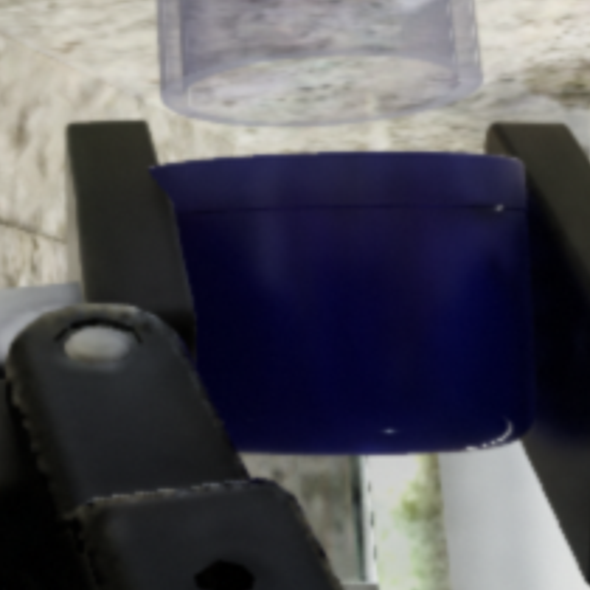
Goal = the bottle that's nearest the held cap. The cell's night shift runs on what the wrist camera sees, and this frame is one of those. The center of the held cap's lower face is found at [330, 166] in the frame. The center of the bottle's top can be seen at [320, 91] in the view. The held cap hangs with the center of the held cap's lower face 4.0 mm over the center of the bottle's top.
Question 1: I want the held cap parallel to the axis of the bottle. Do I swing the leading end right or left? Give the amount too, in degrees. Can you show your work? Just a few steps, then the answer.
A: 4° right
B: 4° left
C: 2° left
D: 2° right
Leading end at [330, 166]
20 mm back along its center line: [342, 418]
If it were straight, that would be at [350, 418]
The difference has a component of 8.4 px left
At about 12.68 px/mm, that's 8.4 / 12.68 = 0.7 mm
Its tail end leans asin(0.7 / 20) = 2° that way, so its leading end points right
Answer: C
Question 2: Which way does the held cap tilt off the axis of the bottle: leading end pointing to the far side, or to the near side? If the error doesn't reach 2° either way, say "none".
near side
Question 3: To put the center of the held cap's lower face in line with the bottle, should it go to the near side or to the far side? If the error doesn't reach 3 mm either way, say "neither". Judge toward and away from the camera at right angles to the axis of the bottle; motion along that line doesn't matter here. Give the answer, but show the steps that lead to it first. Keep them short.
Leading end at [330, 166], bottle at [320, 91]
Gap along the axis ≈ 4.0 mm
Pushed straight on, it lands at [326, 119]
Its miss has a component of 28.5 px to the far side
Scale that way ≈ 2.82 px/mm
Offset = 28.5 / 2.82 = 10.1 mm
Answer: near side
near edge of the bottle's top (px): [317, 49]
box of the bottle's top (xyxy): [161, 49, 483, 127]
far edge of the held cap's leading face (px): [331, 179]
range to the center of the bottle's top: 15.2 cm
